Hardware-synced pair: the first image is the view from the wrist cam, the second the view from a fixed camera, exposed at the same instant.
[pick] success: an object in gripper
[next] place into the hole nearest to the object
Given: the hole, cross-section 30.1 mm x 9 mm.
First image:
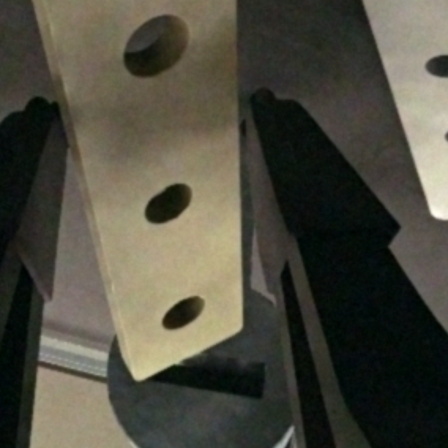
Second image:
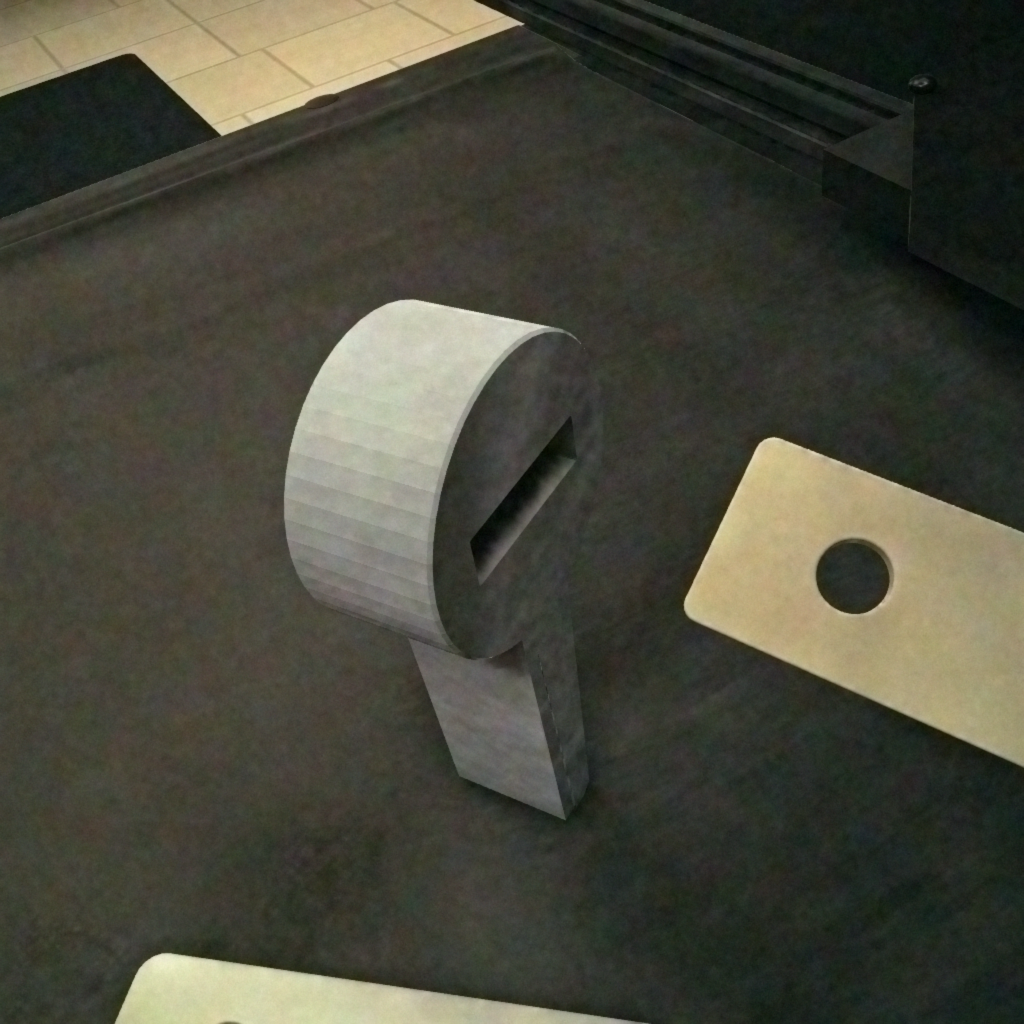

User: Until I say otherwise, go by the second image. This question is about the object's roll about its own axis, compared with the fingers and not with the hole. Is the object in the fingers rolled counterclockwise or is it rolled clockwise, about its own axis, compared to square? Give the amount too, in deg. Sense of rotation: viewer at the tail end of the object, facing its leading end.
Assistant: 26 deg counterclockwise
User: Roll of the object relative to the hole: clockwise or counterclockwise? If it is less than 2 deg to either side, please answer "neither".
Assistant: Counterclockwise
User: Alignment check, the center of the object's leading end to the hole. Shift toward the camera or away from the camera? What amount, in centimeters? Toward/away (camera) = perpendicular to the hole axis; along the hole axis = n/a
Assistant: 0.14 cm toward
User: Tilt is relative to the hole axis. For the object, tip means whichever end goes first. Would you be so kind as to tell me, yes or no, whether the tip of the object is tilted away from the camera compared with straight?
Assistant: No
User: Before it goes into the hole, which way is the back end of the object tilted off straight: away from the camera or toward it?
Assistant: The back end is tilted 12° away from the camera.
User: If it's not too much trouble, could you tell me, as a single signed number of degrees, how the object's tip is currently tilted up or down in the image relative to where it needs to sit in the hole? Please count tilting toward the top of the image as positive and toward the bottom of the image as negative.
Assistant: +8°
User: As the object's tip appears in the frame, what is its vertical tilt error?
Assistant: Tip tilted up
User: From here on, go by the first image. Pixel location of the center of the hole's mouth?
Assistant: x=205, y=371
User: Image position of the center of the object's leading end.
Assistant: x=184, y=345
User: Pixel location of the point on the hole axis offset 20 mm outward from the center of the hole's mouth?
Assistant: x=202, y=352
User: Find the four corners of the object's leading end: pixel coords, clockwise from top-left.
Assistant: x=125, y=361, x=228, y=309, x=243, y=330, x=138, y=384
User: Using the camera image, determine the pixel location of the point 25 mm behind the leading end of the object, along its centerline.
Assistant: x=177, y=284
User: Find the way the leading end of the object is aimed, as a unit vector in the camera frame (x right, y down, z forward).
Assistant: [0.08, 0.65, 0.76]
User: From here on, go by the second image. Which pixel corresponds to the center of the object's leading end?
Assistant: x=719, y=525
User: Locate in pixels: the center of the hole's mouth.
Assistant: x=527, y=497
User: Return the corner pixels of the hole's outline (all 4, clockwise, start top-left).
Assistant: x=571, y=414, x=577, y=459, x=480, y=587, x=469, y=541
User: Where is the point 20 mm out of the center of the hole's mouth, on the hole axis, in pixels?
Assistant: x=650, y=532
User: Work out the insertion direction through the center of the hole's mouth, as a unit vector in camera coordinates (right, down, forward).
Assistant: [-0.86, -0.25, 0.45]
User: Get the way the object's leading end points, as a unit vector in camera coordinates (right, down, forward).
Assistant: [-0.89, -0.39, 0.24]
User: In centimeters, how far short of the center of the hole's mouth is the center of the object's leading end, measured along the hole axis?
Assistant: 2.90 cm
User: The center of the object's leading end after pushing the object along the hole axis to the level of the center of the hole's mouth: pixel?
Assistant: x=537, y=476
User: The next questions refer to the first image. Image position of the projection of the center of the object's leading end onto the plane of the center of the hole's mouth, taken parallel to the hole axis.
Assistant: x=190, y=374
